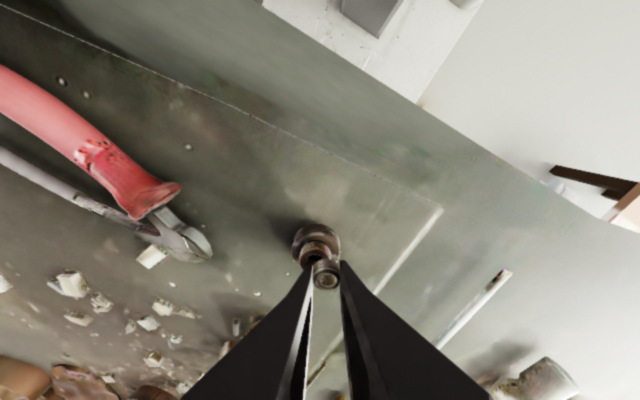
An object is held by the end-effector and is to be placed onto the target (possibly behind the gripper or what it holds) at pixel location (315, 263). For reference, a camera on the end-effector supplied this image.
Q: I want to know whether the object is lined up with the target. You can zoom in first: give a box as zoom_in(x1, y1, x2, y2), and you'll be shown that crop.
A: zoom_in(280, 200, 390, 310)
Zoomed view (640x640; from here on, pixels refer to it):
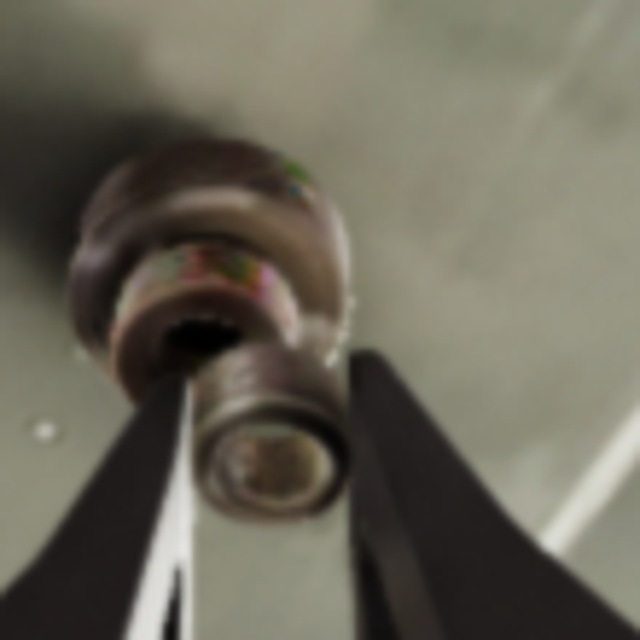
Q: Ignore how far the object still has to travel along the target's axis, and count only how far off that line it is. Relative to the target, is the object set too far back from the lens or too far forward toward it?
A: Too far back from the lens, 2.6 mm.
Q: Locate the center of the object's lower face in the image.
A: [268, 400]
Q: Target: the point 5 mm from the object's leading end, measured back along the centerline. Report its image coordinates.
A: [269, 438]
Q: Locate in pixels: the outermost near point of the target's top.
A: [205, 287]
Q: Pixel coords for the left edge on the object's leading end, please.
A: [187, 398]
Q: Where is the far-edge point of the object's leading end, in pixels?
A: [265, 461]
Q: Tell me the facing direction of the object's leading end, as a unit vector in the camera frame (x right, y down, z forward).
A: [0.02, -0.41, 0.91]
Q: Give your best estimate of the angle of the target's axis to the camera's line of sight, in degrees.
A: 40.5
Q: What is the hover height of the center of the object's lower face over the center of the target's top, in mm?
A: 1.5
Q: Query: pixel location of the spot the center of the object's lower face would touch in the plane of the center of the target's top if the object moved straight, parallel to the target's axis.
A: [268, 390]
